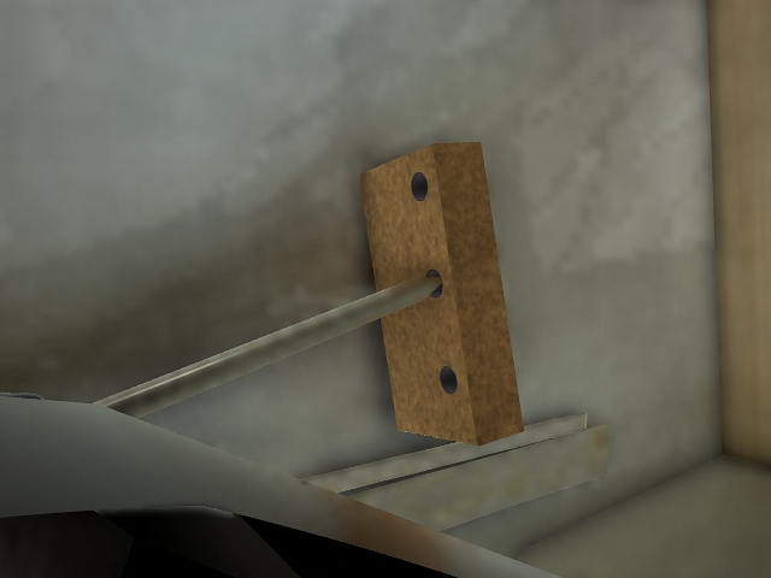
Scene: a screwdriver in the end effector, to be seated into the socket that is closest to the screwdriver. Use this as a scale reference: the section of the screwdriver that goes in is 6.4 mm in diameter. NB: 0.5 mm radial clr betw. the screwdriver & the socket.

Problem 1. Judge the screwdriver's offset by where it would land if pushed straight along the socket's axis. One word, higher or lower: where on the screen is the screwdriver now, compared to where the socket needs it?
higher
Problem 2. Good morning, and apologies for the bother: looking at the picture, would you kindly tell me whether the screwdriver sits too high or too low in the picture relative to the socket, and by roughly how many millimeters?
Too high, by 0.6 mm
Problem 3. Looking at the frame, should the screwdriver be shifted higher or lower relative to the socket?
Lower
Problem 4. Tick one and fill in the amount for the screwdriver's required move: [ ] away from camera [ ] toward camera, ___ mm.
Away from camera, 4.7 mm
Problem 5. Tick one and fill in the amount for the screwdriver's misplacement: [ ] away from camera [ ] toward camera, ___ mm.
Toward camera, 4.7 mm
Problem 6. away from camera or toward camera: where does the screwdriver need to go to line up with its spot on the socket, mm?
away from camera, 4.7 mm
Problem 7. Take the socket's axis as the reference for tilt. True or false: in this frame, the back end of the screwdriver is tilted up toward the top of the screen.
False
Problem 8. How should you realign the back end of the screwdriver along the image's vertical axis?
Tilt it up
